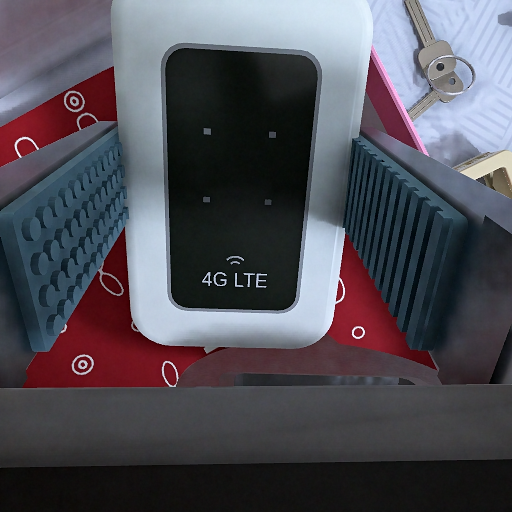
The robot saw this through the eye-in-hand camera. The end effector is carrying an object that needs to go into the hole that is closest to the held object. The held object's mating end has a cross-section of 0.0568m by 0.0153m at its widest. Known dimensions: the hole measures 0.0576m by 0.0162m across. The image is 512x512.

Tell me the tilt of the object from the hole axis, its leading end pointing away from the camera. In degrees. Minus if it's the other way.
+16
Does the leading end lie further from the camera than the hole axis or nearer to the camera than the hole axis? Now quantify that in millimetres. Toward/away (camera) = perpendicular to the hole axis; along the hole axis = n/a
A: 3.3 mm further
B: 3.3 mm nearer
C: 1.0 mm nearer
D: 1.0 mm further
B
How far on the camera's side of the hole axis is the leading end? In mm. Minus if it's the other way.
+3.3
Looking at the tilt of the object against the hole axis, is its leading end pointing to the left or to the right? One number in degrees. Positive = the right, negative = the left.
-1
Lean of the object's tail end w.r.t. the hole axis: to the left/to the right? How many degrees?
right, 1°
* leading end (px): (232, 337)
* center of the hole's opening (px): (327, 385)
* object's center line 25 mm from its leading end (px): (235, 260)
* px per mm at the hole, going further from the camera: 1.4
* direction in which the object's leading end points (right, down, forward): [-0.05, 0.93, 0.38]
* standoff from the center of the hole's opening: 14.0 mm
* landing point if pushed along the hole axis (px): (230, 382)
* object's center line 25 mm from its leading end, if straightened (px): (236, 254)
